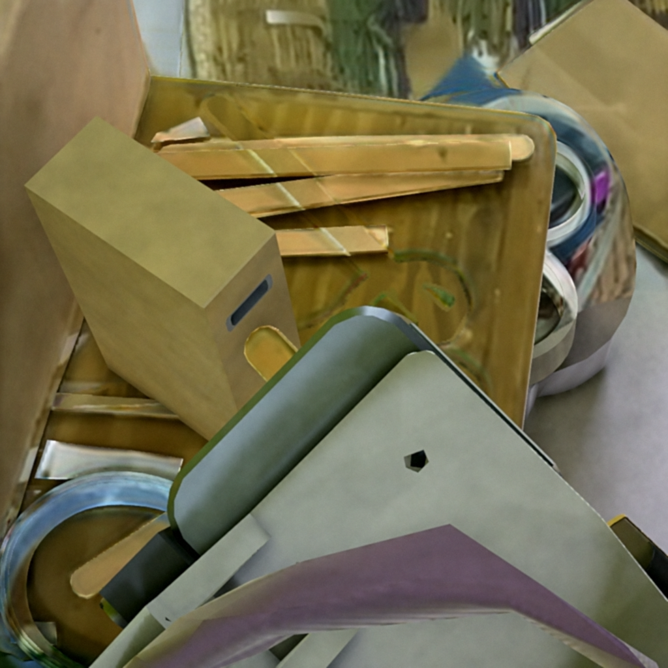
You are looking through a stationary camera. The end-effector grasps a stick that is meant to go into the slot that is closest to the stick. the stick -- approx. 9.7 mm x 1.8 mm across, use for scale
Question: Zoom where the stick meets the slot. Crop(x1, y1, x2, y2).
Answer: crop(110, 250, 310, 450)
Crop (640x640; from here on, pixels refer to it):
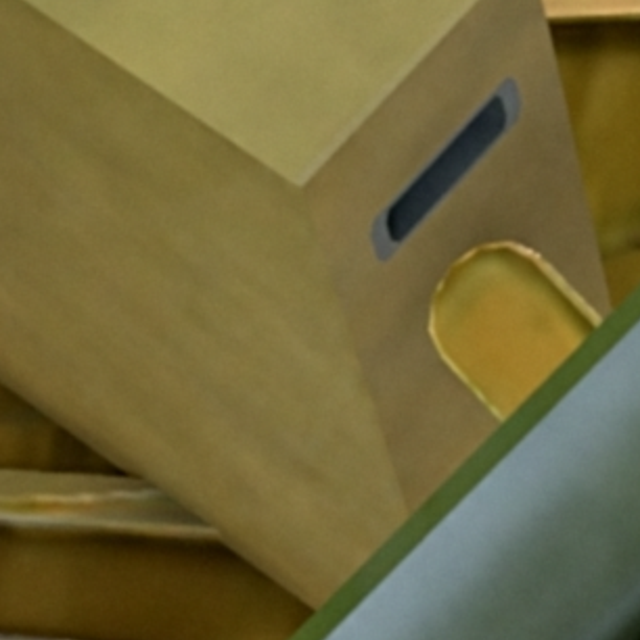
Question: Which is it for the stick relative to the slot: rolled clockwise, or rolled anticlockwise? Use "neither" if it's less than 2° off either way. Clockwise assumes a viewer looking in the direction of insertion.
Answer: anticlockwise
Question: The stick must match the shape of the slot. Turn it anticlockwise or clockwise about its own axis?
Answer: clockwise
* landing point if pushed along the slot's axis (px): (362, 204)
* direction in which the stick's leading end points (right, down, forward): [-0.65, -0.68, 0.34]
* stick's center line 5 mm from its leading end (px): (500, 316)
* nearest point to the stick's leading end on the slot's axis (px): (537, 230)
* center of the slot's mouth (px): (446, 169)
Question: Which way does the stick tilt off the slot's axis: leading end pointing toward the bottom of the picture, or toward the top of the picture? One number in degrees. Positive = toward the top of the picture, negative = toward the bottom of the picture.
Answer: 12
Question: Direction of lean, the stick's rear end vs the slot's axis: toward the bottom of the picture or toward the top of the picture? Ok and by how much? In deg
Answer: down, 12°
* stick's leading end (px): (453, 266)
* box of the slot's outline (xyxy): [383, 89, 508, 248]
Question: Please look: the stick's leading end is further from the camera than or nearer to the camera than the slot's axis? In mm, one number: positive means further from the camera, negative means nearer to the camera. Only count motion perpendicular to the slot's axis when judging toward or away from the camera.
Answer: -8.2
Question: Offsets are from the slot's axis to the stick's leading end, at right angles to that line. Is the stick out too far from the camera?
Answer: No
